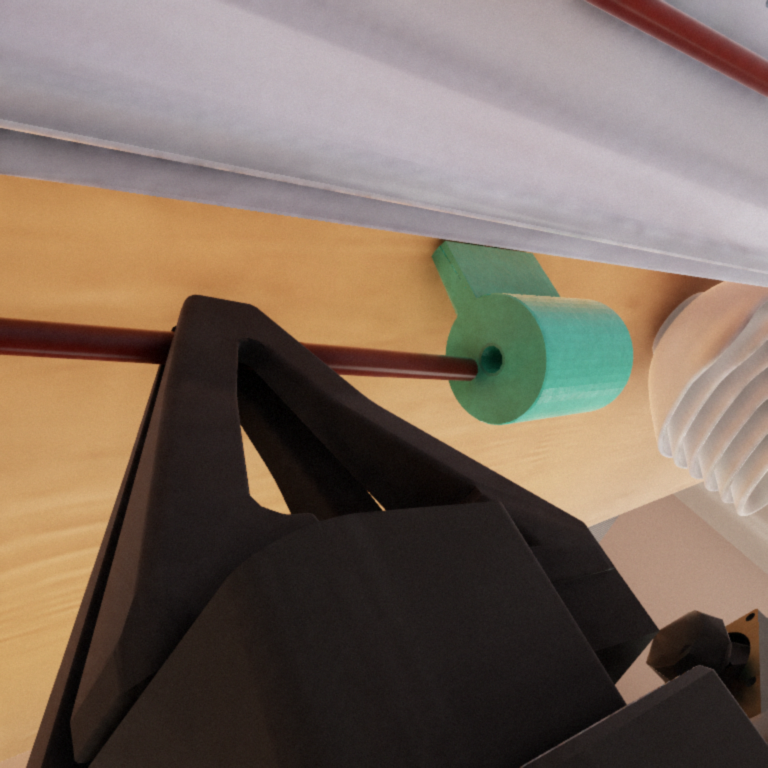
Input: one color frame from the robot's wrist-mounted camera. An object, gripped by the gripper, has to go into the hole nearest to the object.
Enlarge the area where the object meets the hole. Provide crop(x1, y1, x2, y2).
crop(370, 280, 520, 430)
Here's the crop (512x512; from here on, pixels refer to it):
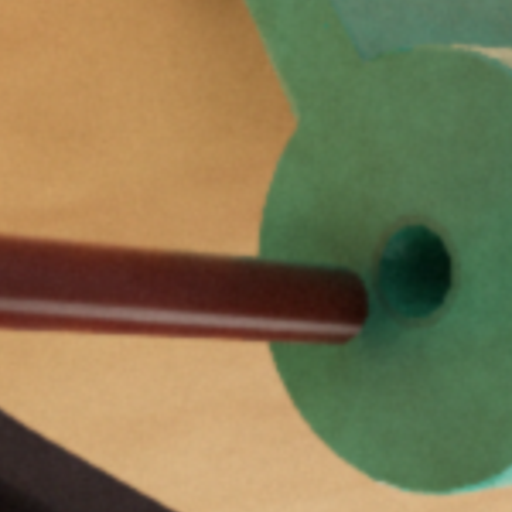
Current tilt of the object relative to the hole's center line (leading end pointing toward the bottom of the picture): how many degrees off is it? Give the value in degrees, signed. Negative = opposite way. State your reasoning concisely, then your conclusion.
Leading end at (336, 305)
30 mm back along its center line: (69, 286)
If it were straight, that would be at (50, 321)
The difference has a component of 34.2 px toward the top of the picture
At about 14.11 px/mm, that's 34.2 / 14.11 = 2.4 mm
Its back end leans asin(2.4 / 30) = 5° that way, so its leading end points toward the bottom of the picture
Answer: 5
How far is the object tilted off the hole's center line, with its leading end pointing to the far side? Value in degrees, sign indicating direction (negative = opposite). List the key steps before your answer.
If it were straight, the object would be seen about 42° from end-on
It's seen about 39° from end-on
Its back end leans 42 - 39 = 3° to the near side, so its leading end points to the far side
Answer: 3
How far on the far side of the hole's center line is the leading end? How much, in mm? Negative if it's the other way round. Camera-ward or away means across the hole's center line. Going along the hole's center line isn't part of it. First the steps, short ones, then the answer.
Leading end at (336, 305), hole at (415, 271)
Gap along the axis ≈ 1.8 mm
Pushed straight in, it lands at (352, 304)
Its miss has a component of 64.5 px to the far side
Scale that way ≈ 9.55 px/mm
Offset = 64.5 / 9.55 = 6.8 mm
Answer: 6.8
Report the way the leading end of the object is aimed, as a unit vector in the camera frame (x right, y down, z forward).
[0.73, 0.03, 0.69]
